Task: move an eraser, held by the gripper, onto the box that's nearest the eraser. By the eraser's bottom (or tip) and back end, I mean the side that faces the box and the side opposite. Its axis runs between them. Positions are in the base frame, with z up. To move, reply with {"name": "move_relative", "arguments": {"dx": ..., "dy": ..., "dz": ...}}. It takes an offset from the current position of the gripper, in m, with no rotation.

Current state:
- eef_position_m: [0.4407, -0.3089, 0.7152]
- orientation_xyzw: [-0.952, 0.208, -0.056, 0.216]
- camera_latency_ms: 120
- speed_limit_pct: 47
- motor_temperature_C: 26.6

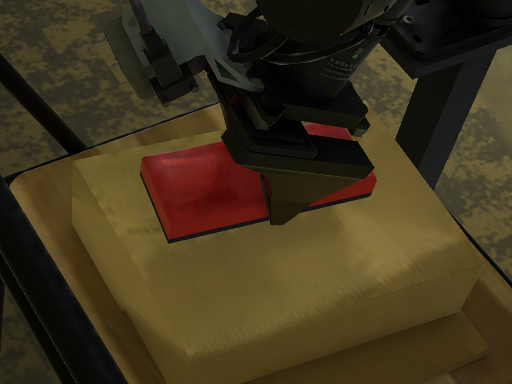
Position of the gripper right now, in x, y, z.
[0.4407, -0.3089, 0.7152]
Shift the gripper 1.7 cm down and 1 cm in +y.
{"name": "move_relative", "arguments": {"dx": 0.0000, "dy": 0.0100, "dz": -0.0170}}
